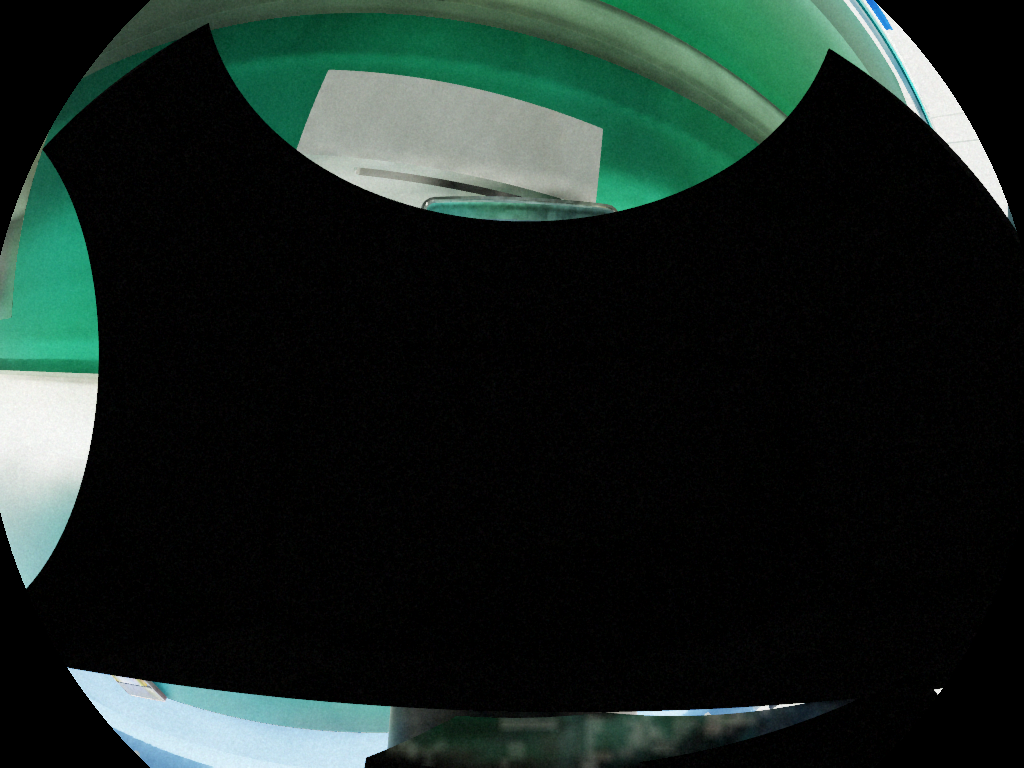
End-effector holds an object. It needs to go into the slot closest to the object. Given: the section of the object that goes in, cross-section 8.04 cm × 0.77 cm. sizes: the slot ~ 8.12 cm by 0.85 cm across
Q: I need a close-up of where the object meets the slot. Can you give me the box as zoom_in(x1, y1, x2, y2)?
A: zoom_in(230, 0, 790, 560)
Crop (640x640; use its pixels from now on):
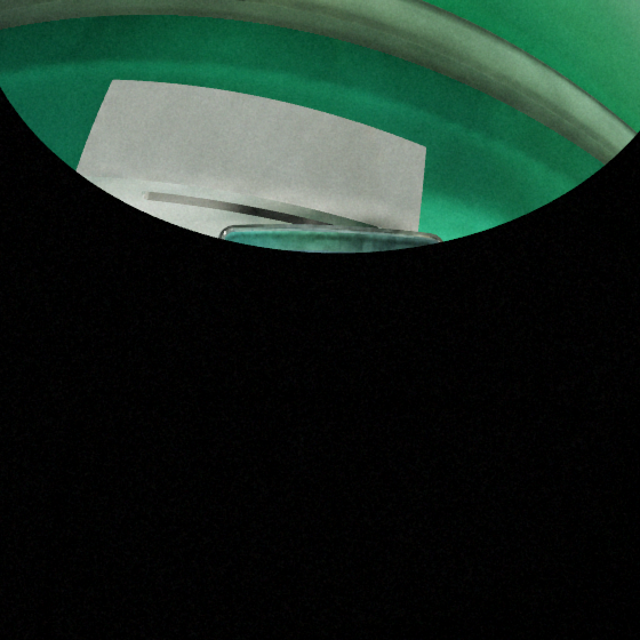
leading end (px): x=333, y=228
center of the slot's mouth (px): x=248, y=210
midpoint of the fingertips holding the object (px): x=325, y=449
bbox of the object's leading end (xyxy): [223, 223, 441, 240]
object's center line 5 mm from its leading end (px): x=332, y=240
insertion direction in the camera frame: [0.15, -0.98, -0.11]
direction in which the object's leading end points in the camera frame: [0.04, -0.99, -0.13]
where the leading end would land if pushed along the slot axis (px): x=335, y=214
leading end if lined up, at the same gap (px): x=245, y=223

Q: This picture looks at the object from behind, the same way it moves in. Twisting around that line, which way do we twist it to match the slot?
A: Clockwise.

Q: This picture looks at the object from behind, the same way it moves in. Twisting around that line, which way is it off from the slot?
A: Counterclockwise.

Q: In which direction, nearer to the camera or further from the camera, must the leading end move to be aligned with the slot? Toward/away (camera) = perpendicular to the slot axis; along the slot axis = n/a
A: further

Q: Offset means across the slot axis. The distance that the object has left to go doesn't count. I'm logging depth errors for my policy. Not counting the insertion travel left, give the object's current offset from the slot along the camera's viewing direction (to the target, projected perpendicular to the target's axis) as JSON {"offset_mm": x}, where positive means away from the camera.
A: {"offset_mm": -9}

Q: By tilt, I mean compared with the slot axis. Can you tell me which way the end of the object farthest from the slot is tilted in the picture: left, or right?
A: Right

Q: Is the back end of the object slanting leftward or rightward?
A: It slants rightward.
